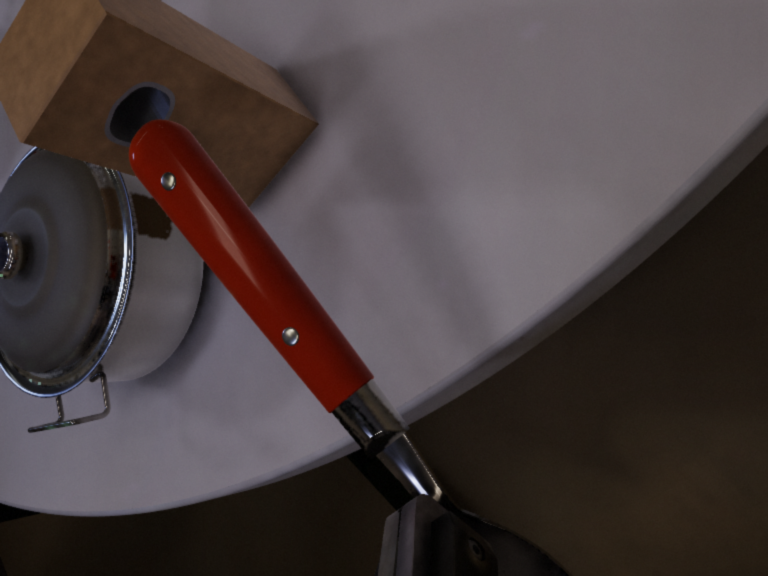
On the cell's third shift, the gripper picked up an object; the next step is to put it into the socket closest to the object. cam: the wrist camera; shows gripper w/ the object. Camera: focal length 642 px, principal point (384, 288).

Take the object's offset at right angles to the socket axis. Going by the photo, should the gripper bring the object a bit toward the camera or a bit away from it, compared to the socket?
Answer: A bit away from the camera, 8.2 mm.
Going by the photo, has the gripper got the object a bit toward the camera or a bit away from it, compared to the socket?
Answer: A bit toward the camera, 8.2 mm.
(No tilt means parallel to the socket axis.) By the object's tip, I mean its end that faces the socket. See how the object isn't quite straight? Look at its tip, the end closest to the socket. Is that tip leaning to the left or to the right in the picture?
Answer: Left
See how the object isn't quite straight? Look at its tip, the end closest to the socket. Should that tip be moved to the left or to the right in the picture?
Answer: Right
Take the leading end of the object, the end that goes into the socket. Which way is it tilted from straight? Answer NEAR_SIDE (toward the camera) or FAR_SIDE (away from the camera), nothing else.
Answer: NEAR_SIDE
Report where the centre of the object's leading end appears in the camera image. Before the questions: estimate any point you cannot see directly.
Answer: (144, 129)
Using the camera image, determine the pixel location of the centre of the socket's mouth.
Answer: (140, 115)
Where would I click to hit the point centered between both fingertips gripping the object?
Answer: (433, 522)
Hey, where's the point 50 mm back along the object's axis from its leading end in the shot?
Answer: (259, 275)
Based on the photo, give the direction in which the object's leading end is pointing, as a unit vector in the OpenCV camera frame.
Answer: [-0.63, -0.77, 0.13]
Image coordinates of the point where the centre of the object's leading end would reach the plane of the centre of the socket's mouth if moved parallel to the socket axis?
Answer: (124, 96)
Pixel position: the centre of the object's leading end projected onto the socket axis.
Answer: (160, 148)
